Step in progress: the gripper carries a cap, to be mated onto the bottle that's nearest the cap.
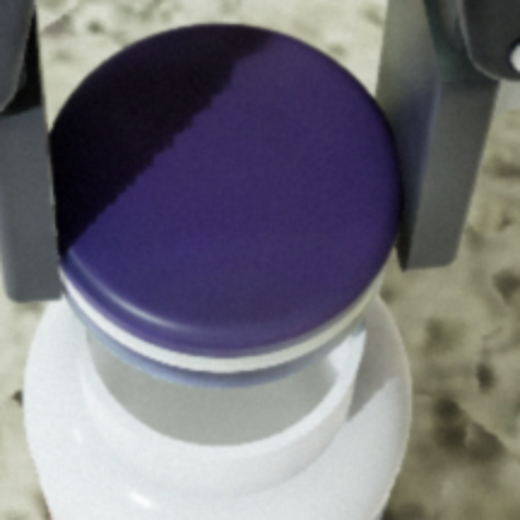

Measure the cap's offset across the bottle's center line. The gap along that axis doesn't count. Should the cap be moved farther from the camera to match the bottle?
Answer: No
